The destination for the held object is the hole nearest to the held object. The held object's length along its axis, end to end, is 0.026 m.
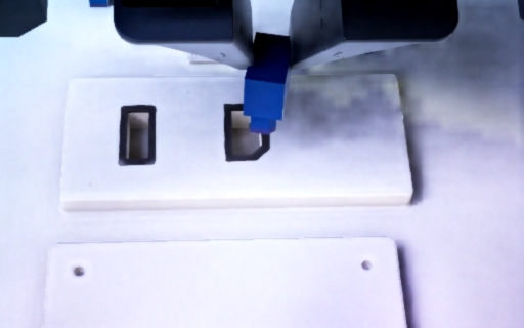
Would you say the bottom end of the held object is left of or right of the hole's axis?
Right
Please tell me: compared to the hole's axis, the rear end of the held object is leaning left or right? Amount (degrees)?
1° left
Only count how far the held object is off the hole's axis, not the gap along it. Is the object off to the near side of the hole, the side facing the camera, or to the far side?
near
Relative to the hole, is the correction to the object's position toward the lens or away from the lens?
Away from the lens
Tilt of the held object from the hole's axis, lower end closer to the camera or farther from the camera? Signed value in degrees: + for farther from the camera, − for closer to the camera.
-8
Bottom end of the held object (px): [266, 114]
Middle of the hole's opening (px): [246, 131]
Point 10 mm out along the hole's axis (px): [247, 114]
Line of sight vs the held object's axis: 42°
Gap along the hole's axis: 18 mm
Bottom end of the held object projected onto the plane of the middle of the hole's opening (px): [264, 144]
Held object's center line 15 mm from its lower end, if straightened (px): [268, 87]
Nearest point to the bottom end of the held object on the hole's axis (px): [248, 101]
